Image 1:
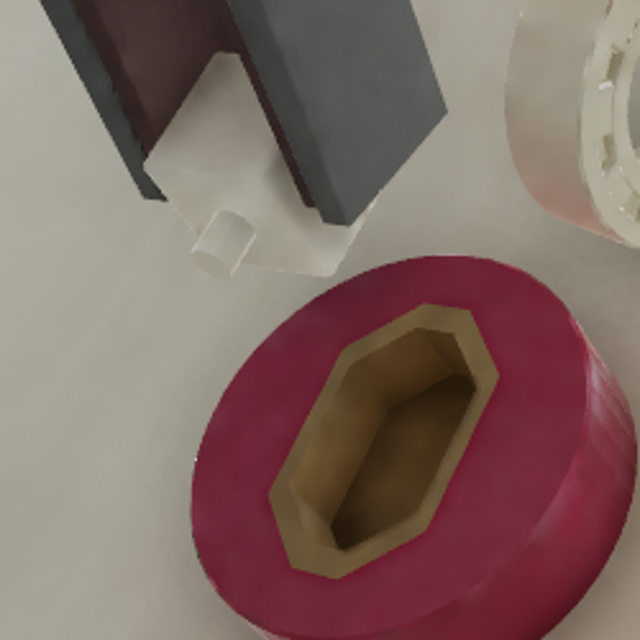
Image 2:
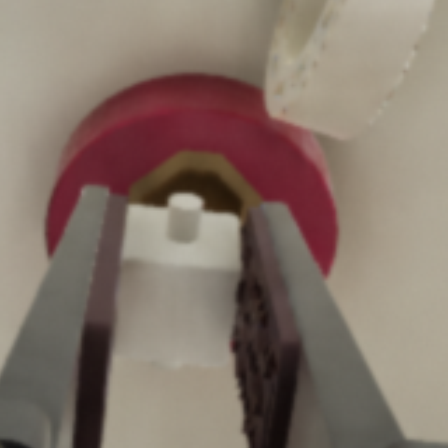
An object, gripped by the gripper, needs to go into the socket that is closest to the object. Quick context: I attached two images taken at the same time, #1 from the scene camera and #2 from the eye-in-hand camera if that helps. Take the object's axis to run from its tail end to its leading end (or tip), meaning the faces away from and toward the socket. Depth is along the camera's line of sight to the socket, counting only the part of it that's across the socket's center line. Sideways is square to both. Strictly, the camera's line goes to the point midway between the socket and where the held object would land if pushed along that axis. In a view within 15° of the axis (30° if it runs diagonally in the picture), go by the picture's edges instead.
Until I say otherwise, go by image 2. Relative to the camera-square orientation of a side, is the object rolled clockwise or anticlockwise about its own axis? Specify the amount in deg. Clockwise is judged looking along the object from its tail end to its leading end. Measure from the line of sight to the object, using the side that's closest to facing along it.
Clockwise, 4°
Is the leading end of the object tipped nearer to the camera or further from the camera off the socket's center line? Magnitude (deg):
Further, 3°
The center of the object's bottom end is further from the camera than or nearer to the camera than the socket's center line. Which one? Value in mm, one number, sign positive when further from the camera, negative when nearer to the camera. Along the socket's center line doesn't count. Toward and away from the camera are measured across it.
-13.5
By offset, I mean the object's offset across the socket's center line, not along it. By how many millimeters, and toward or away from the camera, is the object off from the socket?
13.5 mm toward the camera.
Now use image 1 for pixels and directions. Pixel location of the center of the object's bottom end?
[308, 212]
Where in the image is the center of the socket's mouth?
[382, 436]
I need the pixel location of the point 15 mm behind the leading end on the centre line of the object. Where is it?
[245, 125]
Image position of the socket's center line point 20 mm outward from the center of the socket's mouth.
[301, 342]
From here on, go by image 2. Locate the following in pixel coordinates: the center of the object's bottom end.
[176, 255]
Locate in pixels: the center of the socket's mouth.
[189, 242]
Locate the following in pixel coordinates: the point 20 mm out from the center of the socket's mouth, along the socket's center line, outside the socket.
[188, 306]
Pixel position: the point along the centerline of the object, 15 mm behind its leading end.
[174, 308]
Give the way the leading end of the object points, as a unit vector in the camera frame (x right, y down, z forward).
[0.09, -0.54, 0.84]
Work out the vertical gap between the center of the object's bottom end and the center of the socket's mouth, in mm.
25.5 mm
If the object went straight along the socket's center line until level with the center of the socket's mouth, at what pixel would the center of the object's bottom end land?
[179, 175]
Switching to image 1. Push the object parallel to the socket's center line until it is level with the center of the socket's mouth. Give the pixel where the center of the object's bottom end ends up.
[408, 337]
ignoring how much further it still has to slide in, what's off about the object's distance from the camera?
it's too far
